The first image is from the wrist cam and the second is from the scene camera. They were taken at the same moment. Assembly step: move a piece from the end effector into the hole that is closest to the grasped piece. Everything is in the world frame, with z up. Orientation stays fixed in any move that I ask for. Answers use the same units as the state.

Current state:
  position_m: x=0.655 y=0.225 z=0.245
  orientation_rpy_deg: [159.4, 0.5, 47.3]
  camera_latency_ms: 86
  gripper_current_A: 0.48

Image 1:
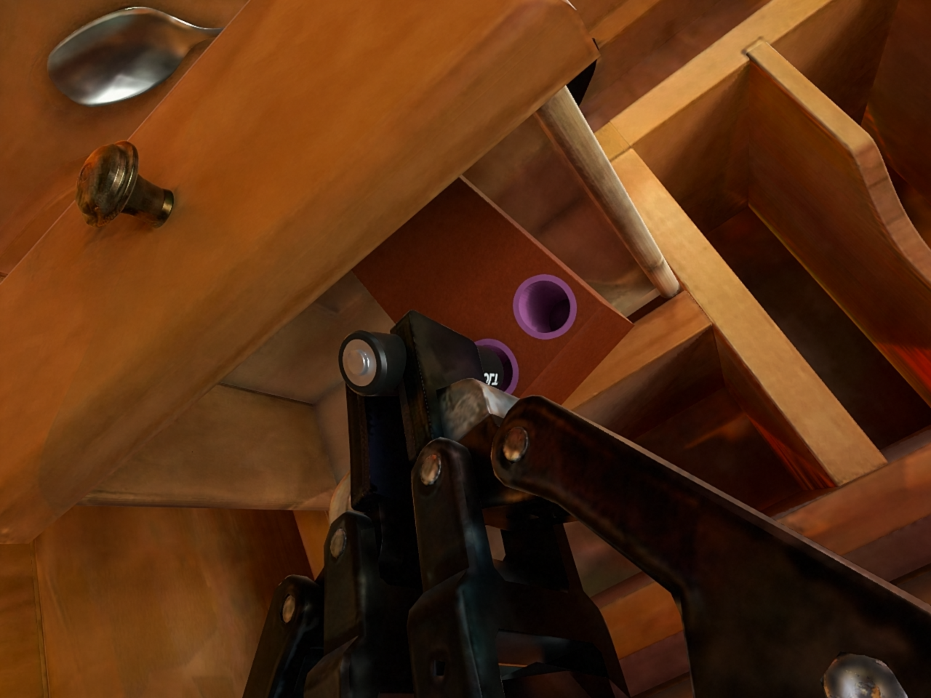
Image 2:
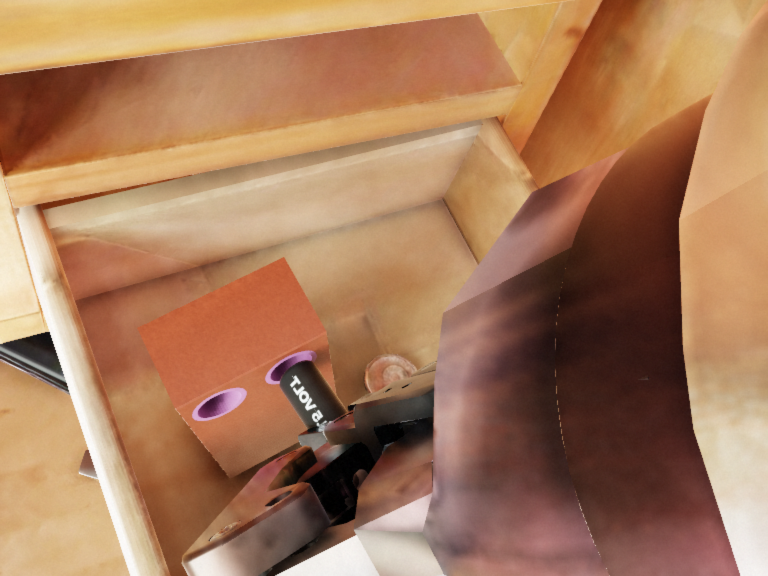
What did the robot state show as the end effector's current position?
x=0.655 y=0.225 z=0.245

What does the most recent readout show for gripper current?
0.48 A
